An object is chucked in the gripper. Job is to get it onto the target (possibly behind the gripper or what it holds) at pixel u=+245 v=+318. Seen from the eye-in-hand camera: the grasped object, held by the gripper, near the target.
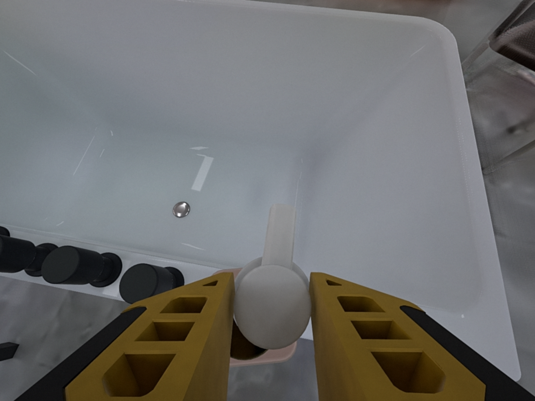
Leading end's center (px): [271, 297]
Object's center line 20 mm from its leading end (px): [271, 300]
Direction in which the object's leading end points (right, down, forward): [0.01, 0.34, 0.94]
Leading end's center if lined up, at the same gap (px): [241, 322]
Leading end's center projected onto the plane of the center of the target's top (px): [271, 296]

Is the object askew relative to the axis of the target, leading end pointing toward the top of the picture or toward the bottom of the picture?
Up

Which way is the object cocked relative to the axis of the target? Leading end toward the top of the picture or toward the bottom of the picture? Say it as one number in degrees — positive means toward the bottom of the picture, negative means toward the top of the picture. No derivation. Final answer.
-2

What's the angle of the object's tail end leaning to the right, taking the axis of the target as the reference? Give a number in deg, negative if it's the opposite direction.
0

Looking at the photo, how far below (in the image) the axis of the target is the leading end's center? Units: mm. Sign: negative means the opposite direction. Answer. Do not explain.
-11
